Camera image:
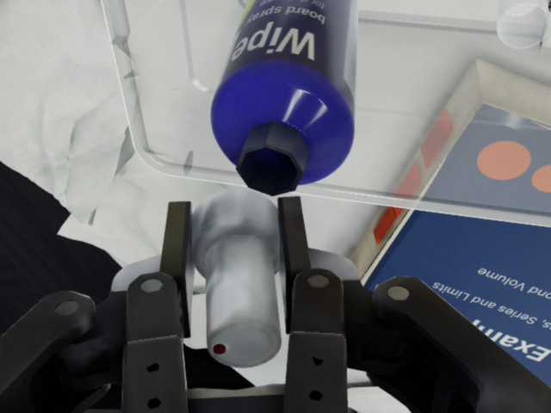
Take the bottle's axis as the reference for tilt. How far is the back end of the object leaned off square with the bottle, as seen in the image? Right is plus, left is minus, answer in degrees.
12°
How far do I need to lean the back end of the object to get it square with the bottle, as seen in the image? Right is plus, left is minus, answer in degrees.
-12°
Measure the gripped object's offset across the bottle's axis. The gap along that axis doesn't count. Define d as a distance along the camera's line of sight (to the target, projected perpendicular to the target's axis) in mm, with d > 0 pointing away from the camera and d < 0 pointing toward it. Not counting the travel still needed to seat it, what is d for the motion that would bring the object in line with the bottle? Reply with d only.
-4.7
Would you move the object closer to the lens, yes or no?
Yes
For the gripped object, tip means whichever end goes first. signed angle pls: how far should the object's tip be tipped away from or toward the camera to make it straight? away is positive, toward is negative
-10°
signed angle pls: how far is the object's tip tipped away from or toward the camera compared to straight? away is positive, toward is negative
+10°
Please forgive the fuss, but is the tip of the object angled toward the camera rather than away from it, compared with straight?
No
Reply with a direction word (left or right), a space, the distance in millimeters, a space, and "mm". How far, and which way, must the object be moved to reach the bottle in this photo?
right 4.5 mm
